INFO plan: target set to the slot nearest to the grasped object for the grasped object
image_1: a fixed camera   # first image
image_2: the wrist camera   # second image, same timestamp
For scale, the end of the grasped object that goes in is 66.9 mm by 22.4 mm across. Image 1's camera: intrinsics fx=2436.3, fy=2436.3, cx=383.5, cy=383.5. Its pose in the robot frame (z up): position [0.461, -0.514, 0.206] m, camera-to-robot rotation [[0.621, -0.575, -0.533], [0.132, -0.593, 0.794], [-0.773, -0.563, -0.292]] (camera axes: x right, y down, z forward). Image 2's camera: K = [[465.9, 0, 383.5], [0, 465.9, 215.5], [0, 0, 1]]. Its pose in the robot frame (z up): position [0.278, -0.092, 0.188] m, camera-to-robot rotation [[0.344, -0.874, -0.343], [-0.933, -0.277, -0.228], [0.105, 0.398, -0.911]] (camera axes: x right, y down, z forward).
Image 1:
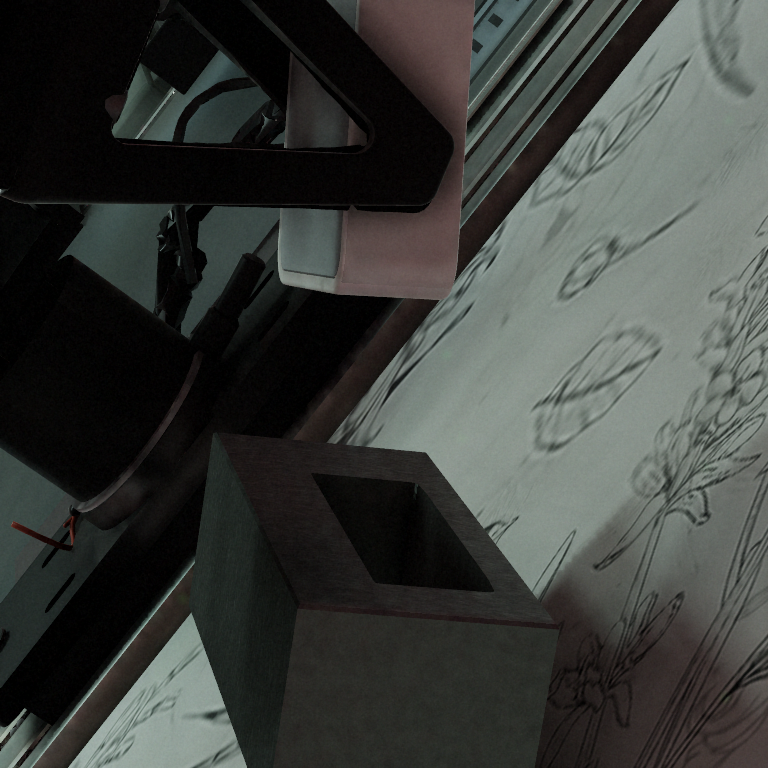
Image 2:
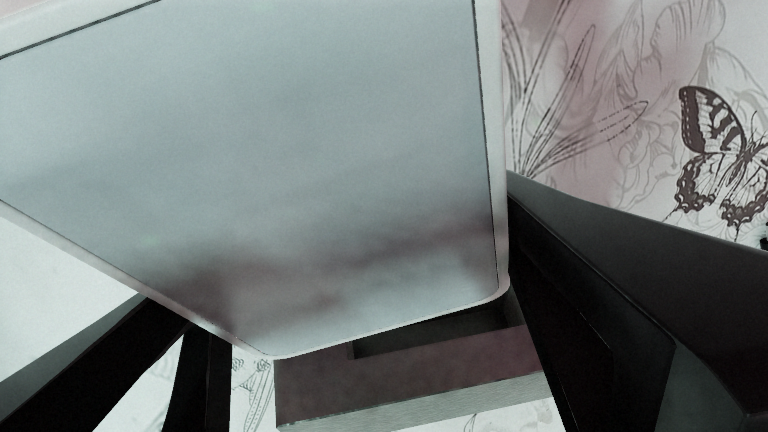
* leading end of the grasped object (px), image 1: (360, 292)
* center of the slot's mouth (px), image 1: (398, 529)
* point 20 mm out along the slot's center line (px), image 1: (414, 429)
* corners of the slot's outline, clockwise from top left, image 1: (310, 472), (418, 482), (498, 593), (374, 583)
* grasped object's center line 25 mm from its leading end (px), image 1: (367, 163)
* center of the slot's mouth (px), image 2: (435, 310)
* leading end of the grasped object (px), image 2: (378, 294)
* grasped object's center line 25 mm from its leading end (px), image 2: (351, 254)
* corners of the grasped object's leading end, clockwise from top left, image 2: (273, 288), (473, 229), (499, 300), (278, 361)
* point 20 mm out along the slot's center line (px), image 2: (437, 284)
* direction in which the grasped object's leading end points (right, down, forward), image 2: [0.24, 0.50, 0.83]
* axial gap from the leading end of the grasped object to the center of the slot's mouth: 0.041 m
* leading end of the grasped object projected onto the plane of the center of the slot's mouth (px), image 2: (387, 348)
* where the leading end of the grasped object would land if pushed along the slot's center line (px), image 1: (328, 493)

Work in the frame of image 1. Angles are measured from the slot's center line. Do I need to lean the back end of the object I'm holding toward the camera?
Yes.

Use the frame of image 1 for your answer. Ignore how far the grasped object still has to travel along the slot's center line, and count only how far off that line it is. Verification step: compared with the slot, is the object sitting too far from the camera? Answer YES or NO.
YES

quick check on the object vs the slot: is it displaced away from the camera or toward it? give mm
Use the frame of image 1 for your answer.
away from the camera, 17 mm

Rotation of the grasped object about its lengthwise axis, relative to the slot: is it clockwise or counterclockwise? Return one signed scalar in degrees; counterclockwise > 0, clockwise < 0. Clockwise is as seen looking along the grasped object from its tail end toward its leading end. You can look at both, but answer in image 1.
0

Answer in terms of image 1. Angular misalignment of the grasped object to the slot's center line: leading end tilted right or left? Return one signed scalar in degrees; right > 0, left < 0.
6

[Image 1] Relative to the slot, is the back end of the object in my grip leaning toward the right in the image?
No
